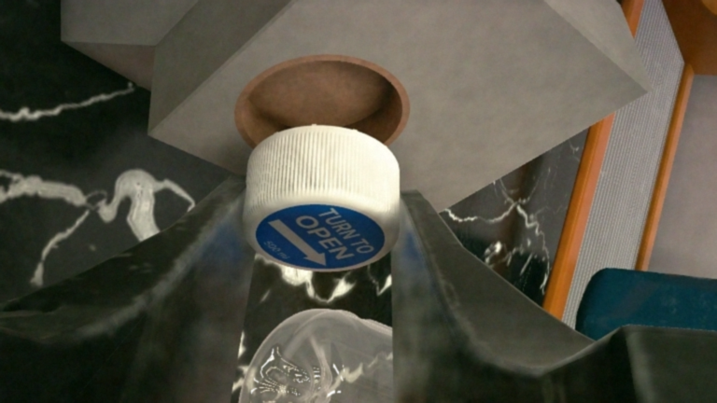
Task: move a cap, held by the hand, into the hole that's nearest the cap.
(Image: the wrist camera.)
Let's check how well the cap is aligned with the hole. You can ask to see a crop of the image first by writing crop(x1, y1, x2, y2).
crop(210, 40, 470, 300)
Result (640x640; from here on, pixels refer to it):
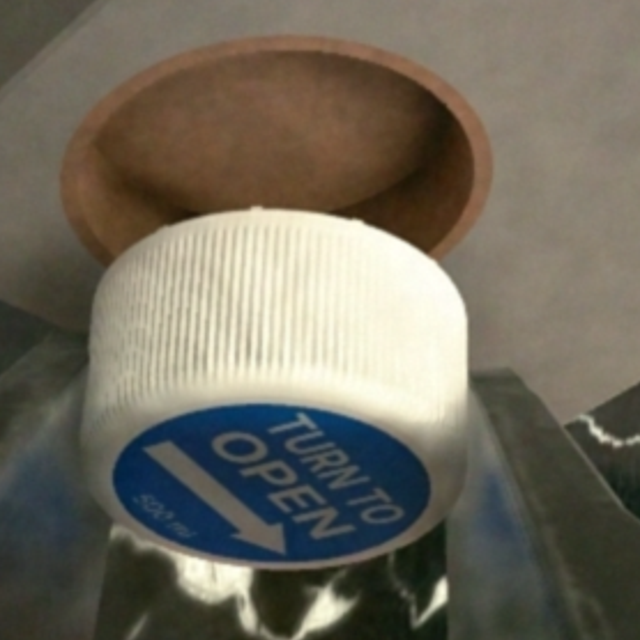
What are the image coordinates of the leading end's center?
x=280, y=322
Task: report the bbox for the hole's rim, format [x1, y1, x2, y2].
[80, 50, 474, 304]
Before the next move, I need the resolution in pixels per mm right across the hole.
12.6
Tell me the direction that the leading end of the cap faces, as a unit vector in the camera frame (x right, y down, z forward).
[0.02, -0.84, 0.54]
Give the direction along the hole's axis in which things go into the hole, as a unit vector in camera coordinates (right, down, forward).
[-0.08, -0.83, 0.54]
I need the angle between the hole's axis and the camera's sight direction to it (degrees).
50
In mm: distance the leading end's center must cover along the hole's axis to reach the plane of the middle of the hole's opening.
6.4 mm
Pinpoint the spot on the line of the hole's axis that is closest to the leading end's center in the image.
x=283, y=252
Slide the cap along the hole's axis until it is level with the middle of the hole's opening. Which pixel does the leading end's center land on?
x=276, y=260
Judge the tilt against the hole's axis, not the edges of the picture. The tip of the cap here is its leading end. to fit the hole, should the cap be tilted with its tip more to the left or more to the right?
left
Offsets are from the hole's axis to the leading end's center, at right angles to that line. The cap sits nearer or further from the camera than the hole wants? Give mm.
Further, 9.3 mm.
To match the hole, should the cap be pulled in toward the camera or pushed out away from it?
Pulled in
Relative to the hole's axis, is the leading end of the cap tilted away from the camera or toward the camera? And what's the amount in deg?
0°
